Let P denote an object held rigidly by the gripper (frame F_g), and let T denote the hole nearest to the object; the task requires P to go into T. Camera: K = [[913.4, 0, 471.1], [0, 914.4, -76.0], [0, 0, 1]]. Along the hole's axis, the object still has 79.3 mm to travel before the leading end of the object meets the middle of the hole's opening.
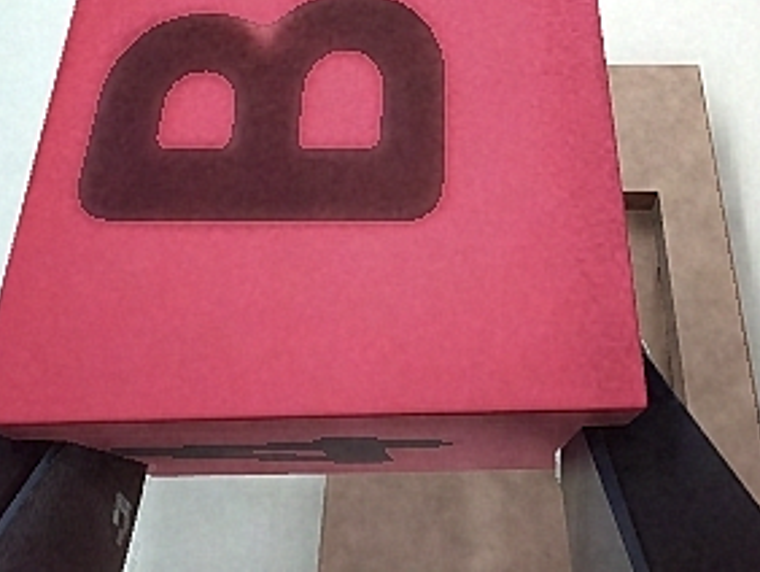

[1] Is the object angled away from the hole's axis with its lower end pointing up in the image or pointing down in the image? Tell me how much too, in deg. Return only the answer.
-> up, 4°
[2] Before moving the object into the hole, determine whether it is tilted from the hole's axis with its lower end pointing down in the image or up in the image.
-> up
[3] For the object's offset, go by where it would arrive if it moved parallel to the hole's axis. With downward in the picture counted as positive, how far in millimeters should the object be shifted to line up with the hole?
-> -14.7 mm
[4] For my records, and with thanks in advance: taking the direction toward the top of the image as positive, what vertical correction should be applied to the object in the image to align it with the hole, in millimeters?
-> +14.7 mm
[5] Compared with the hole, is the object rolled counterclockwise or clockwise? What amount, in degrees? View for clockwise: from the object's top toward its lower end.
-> counterclockwise, 1°
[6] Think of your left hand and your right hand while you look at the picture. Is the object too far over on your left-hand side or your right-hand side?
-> It's too far over on the left-hand side.
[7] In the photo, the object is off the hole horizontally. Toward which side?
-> The left side
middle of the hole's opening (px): x=543, y=316
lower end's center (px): x=373, y=256
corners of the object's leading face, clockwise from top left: x=211, y=88, x=548, y=82, x=578, y=468, x=150, y=479
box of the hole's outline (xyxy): [406, 190, 695, 466]
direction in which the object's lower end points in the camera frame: [-0.01, 0.58, 0.82]
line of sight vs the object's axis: 16°
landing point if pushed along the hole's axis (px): x=408, y=392
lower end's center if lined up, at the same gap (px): x=574, y=154
